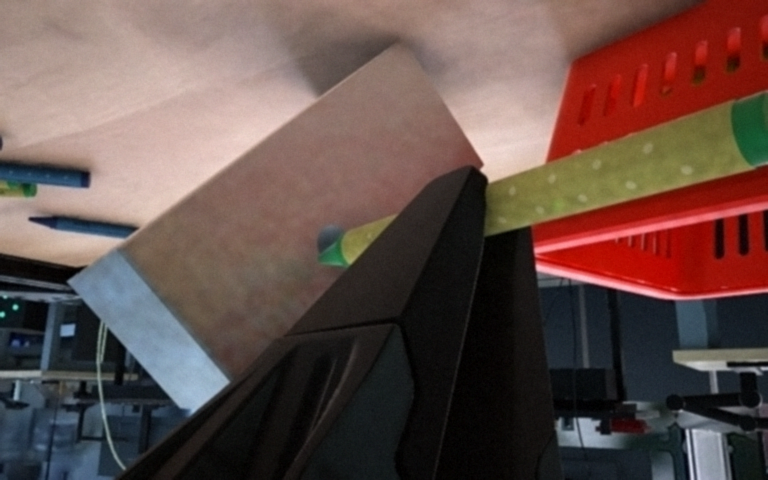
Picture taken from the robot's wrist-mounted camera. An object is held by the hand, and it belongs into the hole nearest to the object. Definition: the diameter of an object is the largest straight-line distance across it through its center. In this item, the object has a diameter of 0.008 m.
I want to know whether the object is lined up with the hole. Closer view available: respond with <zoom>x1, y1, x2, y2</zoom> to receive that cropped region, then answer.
<zoom>250, 210, 380, 340</zoom>
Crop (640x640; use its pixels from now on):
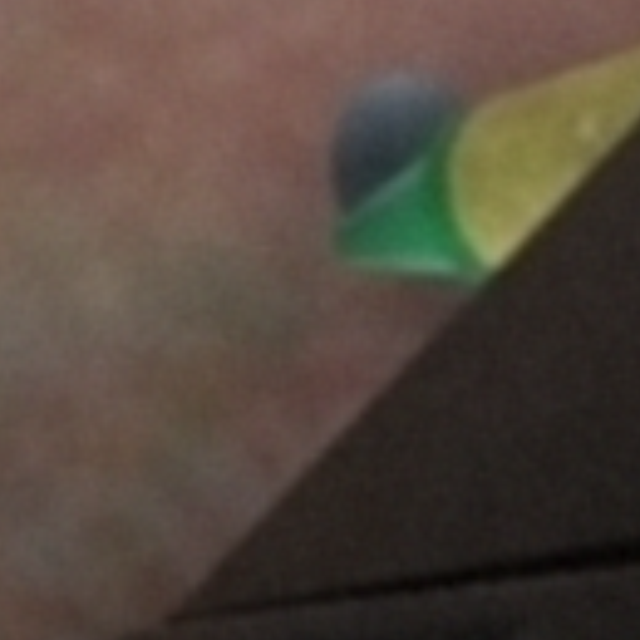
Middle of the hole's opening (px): (415, 172)
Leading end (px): (349, 242)
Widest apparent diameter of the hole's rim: 198 px
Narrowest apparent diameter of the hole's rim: 163 px
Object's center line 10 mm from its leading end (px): (475, 205)
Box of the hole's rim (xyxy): [330, 75, 498, 269]
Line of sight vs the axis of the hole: 34 deg
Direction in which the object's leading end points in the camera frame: [-0.61, 0.18, 0.77]
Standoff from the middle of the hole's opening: 3.6 mm
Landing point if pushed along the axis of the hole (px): (309, 255)
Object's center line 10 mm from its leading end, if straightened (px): (472, 203)

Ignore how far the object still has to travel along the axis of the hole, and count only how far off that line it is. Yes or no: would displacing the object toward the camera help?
No

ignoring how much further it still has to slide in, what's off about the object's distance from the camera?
it's too close
